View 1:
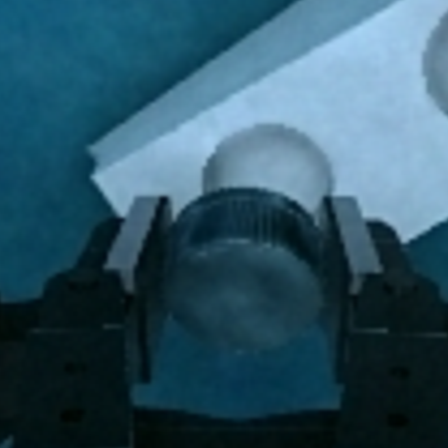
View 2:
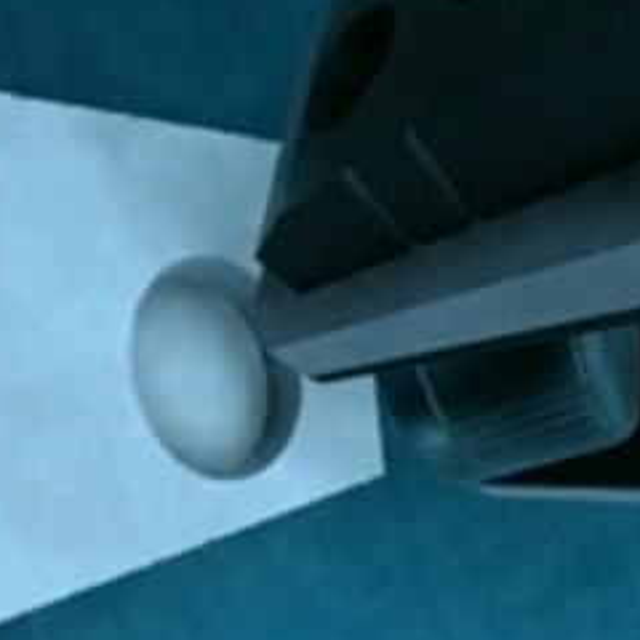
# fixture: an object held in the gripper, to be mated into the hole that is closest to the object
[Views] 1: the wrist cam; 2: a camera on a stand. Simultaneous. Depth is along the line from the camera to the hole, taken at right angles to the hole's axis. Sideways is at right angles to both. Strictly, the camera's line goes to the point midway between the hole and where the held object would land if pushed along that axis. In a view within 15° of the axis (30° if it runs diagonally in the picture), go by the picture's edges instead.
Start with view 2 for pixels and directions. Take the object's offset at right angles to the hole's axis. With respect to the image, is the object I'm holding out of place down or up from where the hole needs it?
down
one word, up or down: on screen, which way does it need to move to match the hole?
up
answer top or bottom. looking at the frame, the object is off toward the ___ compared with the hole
bottom
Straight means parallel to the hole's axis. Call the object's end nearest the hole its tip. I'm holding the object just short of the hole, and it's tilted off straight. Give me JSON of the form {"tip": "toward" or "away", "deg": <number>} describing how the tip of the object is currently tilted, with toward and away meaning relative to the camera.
{"tip": "toward", "deg": 9}
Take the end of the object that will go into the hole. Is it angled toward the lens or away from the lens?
Toward the lens
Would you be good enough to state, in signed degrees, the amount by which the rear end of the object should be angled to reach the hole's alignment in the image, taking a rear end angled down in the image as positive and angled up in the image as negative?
+11°
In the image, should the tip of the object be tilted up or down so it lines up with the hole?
up
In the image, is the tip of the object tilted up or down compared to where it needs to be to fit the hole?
down
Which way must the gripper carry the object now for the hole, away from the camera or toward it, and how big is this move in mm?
Toward the camera, 4.8 mm.
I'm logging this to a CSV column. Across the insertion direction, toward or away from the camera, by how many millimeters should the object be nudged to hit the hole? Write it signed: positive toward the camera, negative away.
4.8
